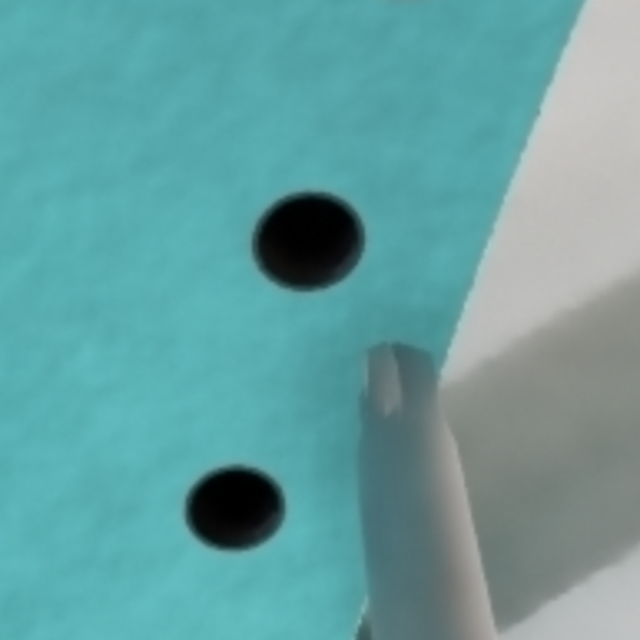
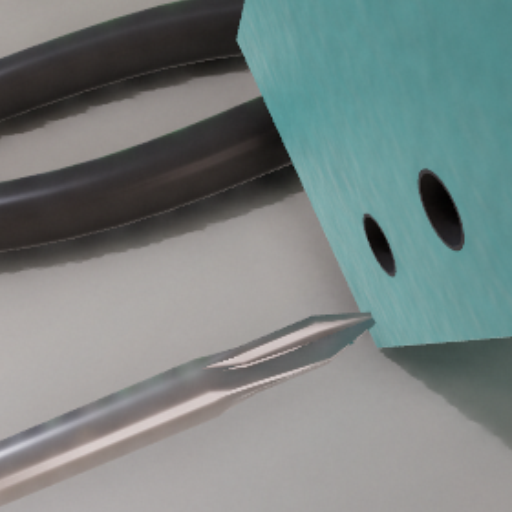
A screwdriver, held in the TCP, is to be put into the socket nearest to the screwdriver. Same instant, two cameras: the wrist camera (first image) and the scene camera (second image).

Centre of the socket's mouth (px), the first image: (308, 242)
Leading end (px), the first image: (390, 349)
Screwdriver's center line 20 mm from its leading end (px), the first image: (410, 489)
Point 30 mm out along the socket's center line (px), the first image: (315, 438)
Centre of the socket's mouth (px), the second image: (440, 210)
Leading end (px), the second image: (372, 318)
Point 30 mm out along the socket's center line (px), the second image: (117, 351)
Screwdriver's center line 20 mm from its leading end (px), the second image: (165, 404)
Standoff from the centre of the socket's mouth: 8.0 mm
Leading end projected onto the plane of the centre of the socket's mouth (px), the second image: (458, 282)
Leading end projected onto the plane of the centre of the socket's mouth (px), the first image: (384, 304)

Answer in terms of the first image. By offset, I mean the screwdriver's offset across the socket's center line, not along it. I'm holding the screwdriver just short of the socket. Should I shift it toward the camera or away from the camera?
I should shift it toward the camera.

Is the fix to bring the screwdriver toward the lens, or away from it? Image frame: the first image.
Toward the lens, 5.5 mm.

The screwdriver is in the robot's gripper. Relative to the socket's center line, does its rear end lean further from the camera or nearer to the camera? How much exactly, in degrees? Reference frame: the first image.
1° nearer

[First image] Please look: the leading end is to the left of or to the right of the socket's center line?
Right

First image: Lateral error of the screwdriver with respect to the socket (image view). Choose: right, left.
Right

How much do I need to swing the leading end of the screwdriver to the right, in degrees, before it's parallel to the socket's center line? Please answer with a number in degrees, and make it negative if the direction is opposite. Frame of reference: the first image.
0

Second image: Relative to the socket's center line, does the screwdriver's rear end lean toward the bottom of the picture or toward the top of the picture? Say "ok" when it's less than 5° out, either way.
ok
